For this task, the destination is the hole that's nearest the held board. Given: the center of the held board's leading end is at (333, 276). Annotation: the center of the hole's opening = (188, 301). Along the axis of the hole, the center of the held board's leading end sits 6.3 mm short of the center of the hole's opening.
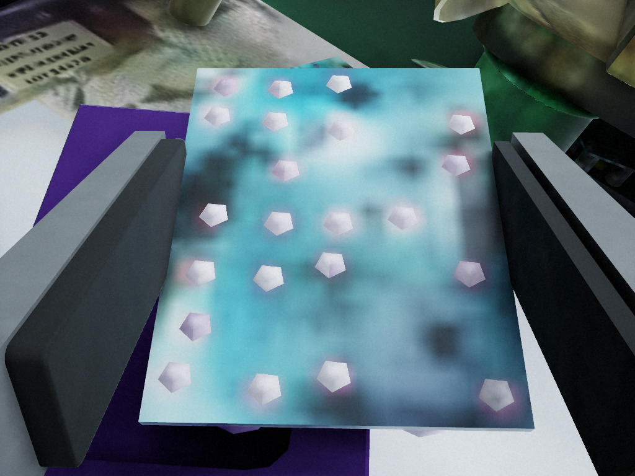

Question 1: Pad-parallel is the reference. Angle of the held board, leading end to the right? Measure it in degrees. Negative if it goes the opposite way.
0
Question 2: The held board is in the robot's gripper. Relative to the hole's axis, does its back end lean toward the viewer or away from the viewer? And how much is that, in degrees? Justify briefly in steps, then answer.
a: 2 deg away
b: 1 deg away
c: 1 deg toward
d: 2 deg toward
Leading end at (333, 276)
10 mm back along its center line: (333, 244)
If it were straight, that would be at (338, 241)
The difference has a component of 1.9 px toward the viewer
At about 6.26 px/mm, that's 1.9 / 6.26 = 0.3 mm
Its back end leans asin(0.3 / 10) = 2° that way, so its leading end points away from the viewer
Answer: d
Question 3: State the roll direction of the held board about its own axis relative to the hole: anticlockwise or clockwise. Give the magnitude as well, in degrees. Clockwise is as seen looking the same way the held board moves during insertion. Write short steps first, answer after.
Across its leading end, its midline runs from (220, 273) to (448, 278)
Matched to the hole, that would run from (221, 270) to (448, 282)
So it's rolled about 2° anticlockwise
Answer: 2 deg anticlockwise
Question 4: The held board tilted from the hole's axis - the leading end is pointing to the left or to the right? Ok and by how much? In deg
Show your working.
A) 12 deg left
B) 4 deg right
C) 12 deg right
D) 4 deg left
Leading end at (333, 276)
10 mm back along its center line: (333, 244)
If it were straight, that would be at (338, 241)
The difference has a component of 4.7 px to the left
At about 7.21 px/mm, that's 4.7 / 7.21 = 0.7 mm
Its back end leans asin(0.7 / 10) = 4° that way, so its leading end points to the right
Answer: B
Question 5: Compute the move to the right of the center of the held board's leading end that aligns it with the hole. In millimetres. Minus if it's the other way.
-22.7
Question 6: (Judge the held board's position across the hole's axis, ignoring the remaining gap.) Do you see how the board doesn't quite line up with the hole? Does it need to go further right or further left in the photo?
It needs to go further left.
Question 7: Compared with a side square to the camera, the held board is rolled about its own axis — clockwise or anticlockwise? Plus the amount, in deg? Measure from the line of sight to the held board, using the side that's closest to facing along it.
1 deg clockwise
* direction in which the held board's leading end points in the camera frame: [0.02, 0.50, 0.87]
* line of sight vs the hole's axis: 27 deg
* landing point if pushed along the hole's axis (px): (331, 294)
